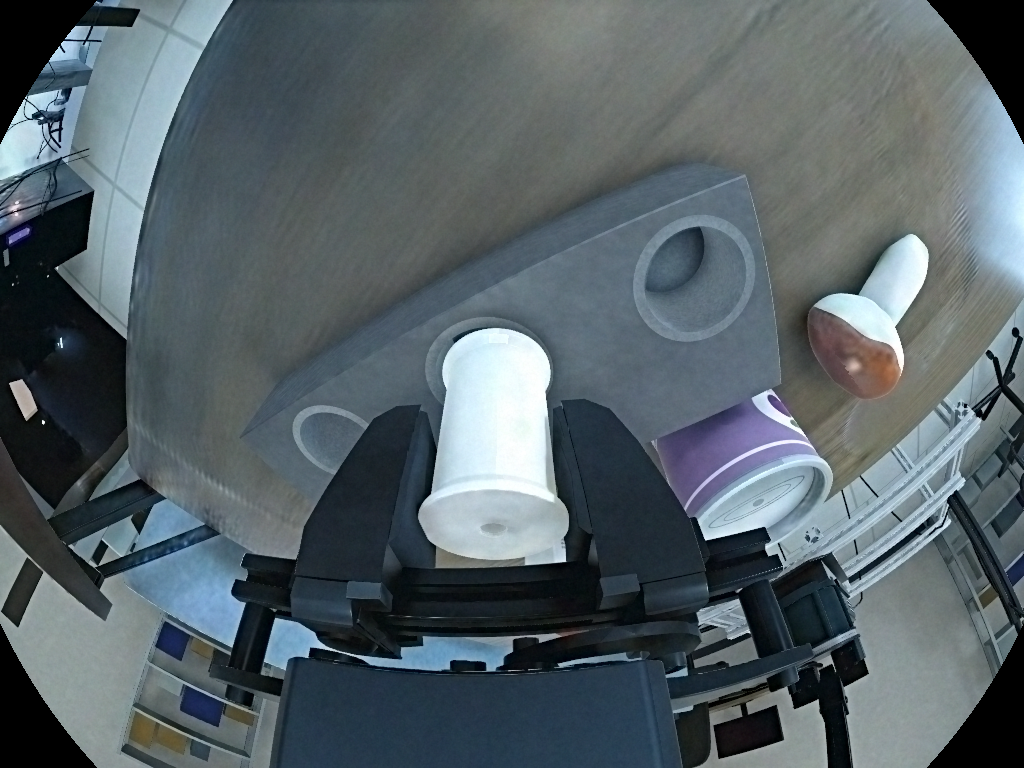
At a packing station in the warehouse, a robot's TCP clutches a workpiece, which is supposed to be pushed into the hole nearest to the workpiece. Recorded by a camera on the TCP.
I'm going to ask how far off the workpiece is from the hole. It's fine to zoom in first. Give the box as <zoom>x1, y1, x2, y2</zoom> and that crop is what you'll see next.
<zoom>360, 240, 690, 570</zoom>
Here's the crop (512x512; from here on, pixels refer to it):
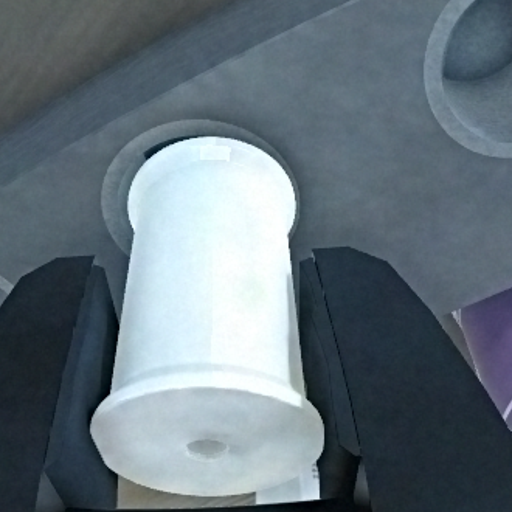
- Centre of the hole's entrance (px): [199, 209]
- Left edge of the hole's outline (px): [117, 202]
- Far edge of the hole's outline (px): [195, 272]
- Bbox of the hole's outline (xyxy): [117, 135, 282, 272]
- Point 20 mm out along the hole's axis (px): [193, 281]
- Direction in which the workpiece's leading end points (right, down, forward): [-0.02, -0.65, 0.76]
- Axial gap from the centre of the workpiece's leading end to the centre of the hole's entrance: 3 mm
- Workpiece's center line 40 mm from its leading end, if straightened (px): [200, 383]
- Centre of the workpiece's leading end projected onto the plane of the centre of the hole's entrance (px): [212, 197]

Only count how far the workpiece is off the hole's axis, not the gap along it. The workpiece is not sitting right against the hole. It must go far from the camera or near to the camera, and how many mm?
Far from the camera, by 3 mm.

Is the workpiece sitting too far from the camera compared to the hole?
No

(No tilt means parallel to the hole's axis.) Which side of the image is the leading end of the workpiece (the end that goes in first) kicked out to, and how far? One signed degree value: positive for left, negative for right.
2°

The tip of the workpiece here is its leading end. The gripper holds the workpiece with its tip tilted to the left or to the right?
The tip is tilted to the left.

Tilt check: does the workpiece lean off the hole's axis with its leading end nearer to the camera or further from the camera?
Nearer

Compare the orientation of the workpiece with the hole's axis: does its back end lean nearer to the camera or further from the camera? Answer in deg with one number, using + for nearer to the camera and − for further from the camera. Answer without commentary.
-5
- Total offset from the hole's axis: 4 mm
